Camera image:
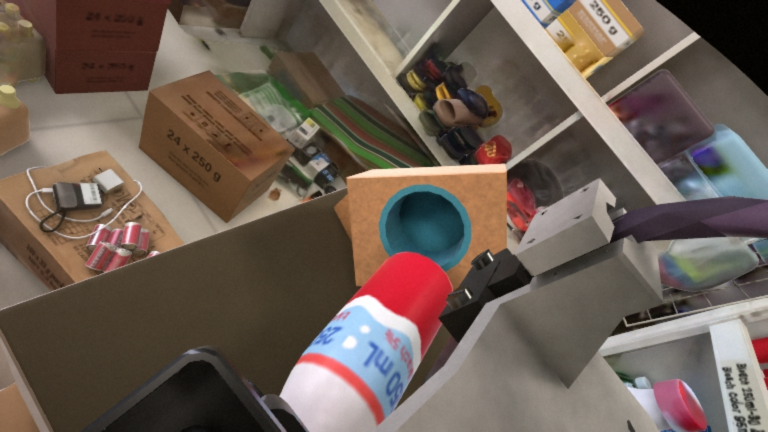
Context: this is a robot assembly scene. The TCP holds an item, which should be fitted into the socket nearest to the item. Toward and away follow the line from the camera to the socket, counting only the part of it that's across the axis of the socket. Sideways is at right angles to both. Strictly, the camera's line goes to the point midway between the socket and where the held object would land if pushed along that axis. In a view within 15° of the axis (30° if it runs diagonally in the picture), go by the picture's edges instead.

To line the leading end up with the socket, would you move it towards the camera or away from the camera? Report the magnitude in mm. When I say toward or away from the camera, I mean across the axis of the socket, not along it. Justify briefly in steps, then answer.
Leading end at (418, 282), socket at (423, 230)
Gap along the axis ≈ 9.7 mm
Pushed straight in, it lands at (421, 276)
Its miss has a component of 39.3 px away from the camera
Scale that way ≈ 1.54 px/mm
Offset = 39.3 / 1.54 = 25.5 mm
=> Towards, 25.5 mm
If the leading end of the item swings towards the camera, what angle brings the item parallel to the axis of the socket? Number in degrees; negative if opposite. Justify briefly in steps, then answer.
If it were straight, the item would be seen about 26° from end-on
It's seen about 46° from end-on
Its tail end leans 46 - 26 = 20° away from the camera, so its leading end points towards the camera
=> -20
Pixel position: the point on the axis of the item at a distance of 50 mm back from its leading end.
(375, 342)
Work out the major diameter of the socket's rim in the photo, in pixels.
80 px
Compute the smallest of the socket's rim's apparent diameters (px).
75 px
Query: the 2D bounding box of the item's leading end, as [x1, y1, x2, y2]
[386, 250, 454, 311]
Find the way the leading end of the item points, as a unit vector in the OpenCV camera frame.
[0.49, -0.45, 0.74]
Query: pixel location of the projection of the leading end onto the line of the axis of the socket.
(420, 235)
